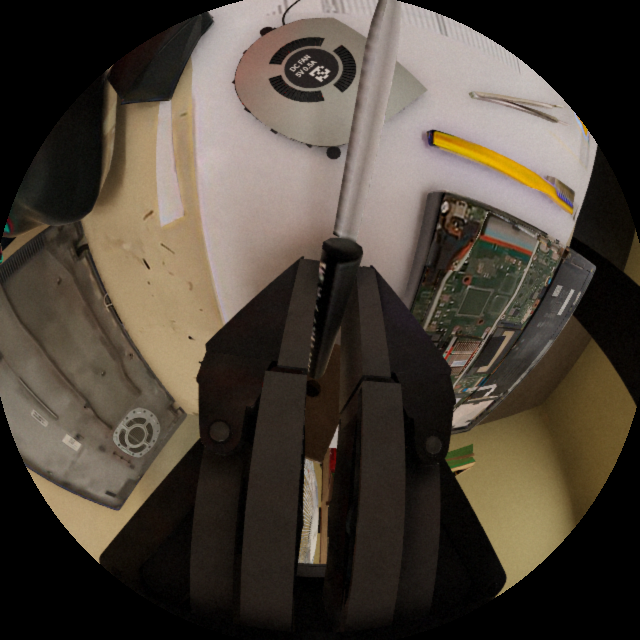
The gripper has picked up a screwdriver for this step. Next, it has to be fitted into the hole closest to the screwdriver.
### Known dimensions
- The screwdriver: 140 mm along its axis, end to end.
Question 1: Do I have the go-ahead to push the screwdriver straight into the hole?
Yes. It's lined up and straight, so guide it straight in.
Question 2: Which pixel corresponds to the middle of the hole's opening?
(312, 388)
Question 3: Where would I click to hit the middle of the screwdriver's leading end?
(315, 369)
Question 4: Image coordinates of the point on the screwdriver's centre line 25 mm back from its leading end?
(321, 342)
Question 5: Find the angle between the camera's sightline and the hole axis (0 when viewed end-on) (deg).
20°
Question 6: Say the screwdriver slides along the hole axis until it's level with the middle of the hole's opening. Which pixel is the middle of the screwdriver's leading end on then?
(311, 388)
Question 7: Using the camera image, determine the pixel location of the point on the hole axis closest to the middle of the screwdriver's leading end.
(315, 368)
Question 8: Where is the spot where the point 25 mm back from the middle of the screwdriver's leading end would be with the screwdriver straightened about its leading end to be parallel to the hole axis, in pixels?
(319, 343)
